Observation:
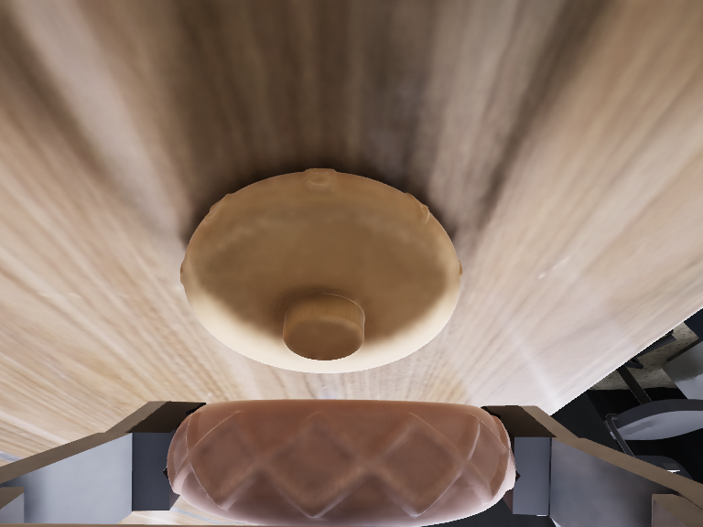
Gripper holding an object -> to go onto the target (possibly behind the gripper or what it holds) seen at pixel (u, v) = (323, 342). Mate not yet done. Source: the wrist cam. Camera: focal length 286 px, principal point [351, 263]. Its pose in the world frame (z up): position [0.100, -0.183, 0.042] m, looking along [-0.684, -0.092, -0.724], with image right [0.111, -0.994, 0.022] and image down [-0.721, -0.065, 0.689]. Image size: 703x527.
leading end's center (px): [344, 406]
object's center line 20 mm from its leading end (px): [342, 502]
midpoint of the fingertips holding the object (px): [343, 425]
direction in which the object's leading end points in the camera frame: [0.01, -0.88, 0.48]
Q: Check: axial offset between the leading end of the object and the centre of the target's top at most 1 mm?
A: no
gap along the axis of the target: 0.0195 m
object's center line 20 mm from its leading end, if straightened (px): [344, 504]
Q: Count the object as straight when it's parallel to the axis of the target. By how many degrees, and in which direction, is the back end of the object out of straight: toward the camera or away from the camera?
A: 17.7°, away from the camera
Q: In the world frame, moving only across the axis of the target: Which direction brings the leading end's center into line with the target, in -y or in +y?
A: +y
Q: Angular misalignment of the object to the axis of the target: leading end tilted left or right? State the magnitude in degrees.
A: right, 0.8°
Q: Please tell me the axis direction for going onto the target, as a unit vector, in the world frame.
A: [0.00, 0.00, -1.00]
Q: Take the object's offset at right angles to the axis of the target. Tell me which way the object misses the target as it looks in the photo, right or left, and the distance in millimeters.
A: Right, 6.4 millimeters
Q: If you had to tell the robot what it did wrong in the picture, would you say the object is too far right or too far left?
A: I'd say it's too far right.
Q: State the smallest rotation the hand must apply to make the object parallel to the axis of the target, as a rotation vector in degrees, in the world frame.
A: [0, 18, 0]
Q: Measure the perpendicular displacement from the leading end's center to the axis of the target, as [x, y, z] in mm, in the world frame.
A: [-0.8, 6.4, 0.0]
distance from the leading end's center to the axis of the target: 0.0064 m
